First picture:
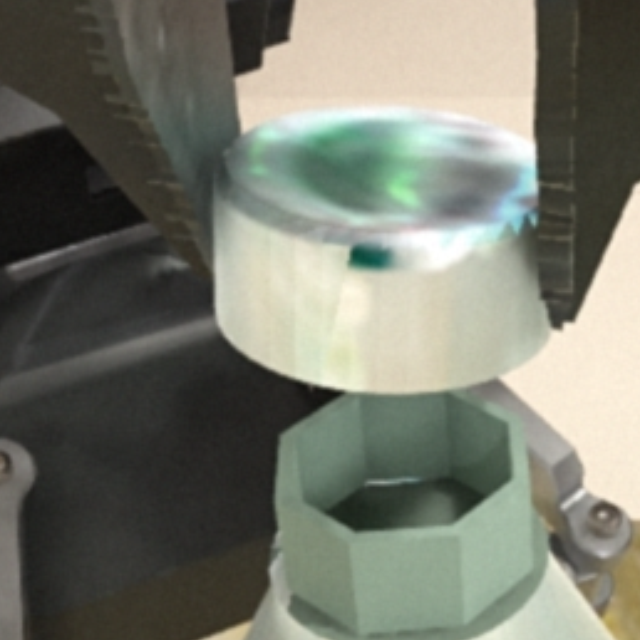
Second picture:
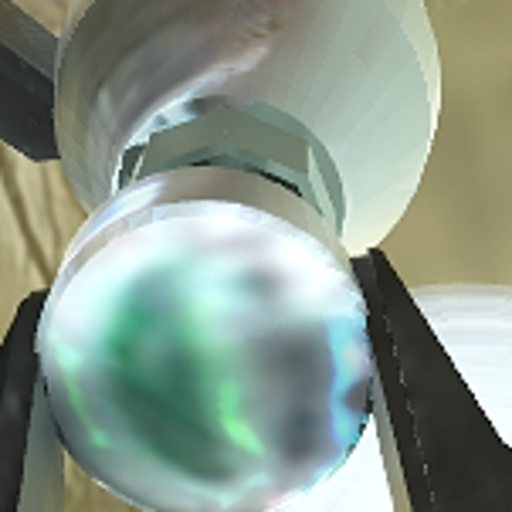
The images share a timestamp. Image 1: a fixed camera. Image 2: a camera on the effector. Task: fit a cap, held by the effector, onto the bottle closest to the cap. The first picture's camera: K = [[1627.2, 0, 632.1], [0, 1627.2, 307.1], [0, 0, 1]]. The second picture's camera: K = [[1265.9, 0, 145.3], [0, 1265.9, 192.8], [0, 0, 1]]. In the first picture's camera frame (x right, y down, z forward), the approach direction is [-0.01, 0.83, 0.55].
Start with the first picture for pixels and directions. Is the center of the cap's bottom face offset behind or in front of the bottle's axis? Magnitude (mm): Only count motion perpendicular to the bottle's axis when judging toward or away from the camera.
behind, 0.6 mm
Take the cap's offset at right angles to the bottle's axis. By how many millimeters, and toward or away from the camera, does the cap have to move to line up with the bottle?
0.6 mm toward the camera.
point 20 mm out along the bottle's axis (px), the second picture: (210, 339)
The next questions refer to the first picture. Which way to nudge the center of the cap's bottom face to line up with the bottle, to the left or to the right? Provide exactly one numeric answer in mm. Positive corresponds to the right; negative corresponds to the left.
0.3
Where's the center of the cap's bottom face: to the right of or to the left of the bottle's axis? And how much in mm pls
left, 0.3 mm
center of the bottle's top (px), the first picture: (402, 456)
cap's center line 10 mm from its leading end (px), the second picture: (207, 354)
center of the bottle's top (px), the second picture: (221, 249)
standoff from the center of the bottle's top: 16.0 mm
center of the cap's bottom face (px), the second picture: (207, 315)
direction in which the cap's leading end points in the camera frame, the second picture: [0.05, -0.26, 0.96]
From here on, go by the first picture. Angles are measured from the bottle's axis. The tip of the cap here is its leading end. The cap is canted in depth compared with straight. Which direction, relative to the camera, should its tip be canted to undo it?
Away from the camera
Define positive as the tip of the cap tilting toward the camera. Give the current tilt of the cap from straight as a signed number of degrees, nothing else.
6.0
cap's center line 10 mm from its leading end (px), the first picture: (391, 211)
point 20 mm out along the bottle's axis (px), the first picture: (388, 279)
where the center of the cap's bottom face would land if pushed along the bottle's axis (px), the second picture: (216, 245)
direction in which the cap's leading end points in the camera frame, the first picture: [-0.10, 0.89, 0.45]
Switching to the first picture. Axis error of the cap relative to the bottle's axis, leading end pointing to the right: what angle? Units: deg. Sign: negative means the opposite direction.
-6.2
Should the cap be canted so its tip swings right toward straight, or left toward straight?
Right
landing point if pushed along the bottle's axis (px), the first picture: (399, 452)
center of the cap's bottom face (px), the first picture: (387, 313)
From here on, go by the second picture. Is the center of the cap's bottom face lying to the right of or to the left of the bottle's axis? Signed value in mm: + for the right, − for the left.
-0.6
